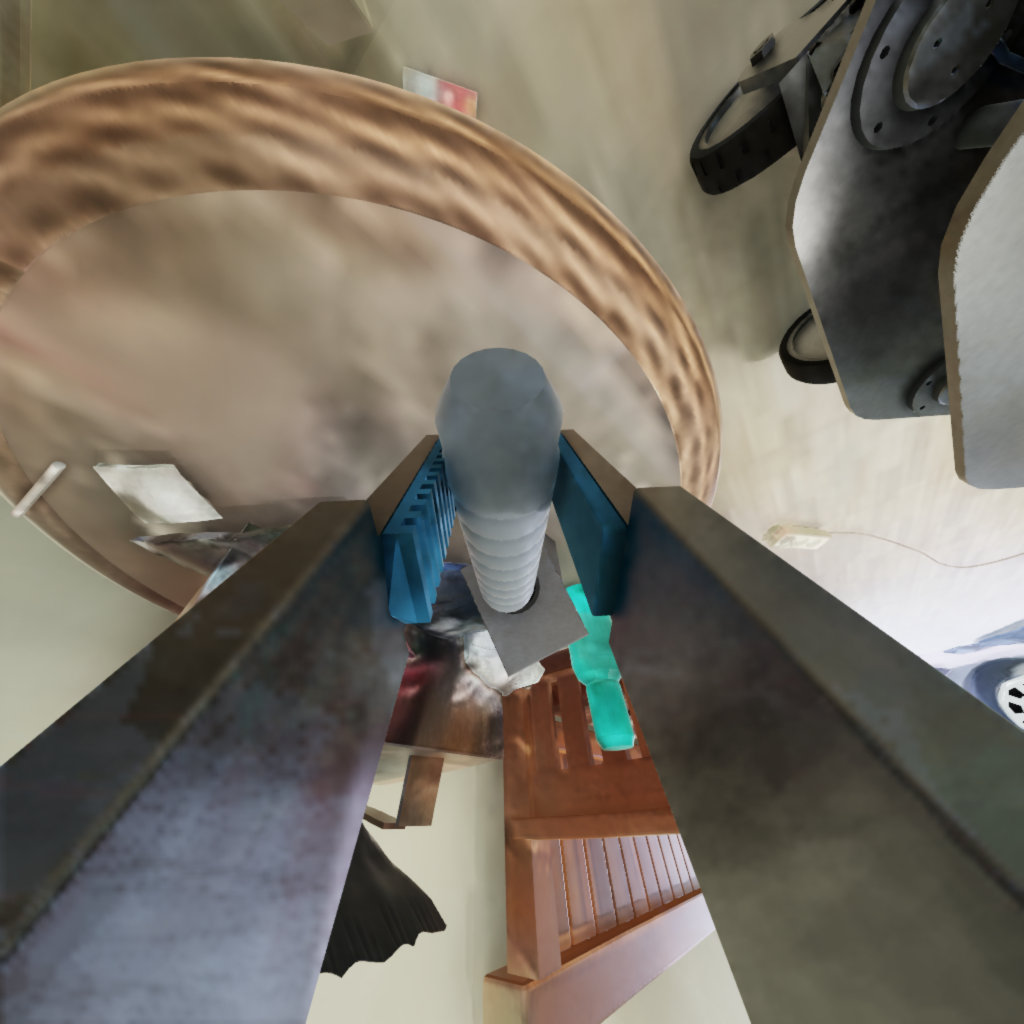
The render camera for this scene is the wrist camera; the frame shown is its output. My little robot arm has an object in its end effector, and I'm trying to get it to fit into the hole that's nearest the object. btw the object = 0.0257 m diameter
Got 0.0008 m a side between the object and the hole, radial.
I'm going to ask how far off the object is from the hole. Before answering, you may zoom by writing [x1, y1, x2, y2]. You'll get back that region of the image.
[370, 460, 660, 750]
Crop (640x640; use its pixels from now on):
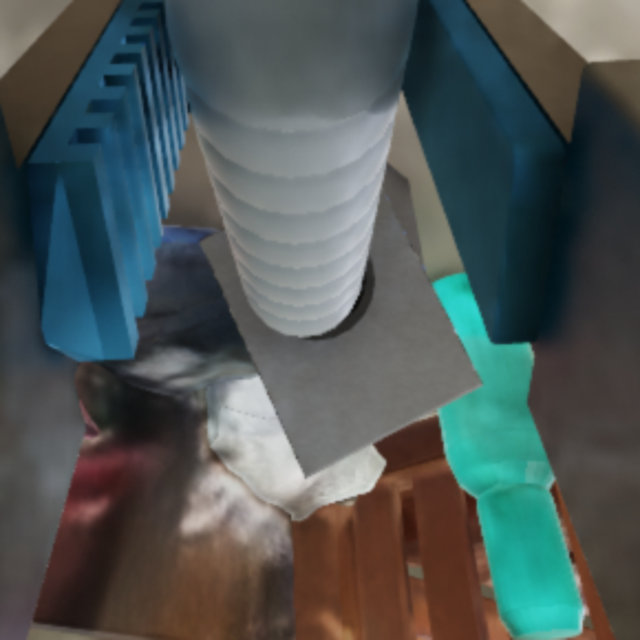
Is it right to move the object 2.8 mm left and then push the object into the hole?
Not yet. That move goes the wrong way. Swing the object's rear end 17.2 deg toward the bottom of the picture, pivoting on its leading end. Shift the object 2.8 mm right. Then push it straight in.
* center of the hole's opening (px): [315, 278]
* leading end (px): [302, 279]
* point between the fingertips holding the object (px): [290, 8]
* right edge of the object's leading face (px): [359, 279]
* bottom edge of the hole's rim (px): [315, 340]
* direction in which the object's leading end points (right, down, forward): [0.00, 0.50, 0.87]
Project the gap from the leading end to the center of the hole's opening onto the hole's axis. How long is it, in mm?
Unclear from nearly end-on: about 1 to 19 mm. A side view would settle it.
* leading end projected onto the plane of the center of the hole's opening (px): [303, 279]
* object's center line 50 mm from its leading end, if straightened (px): [292, 282]
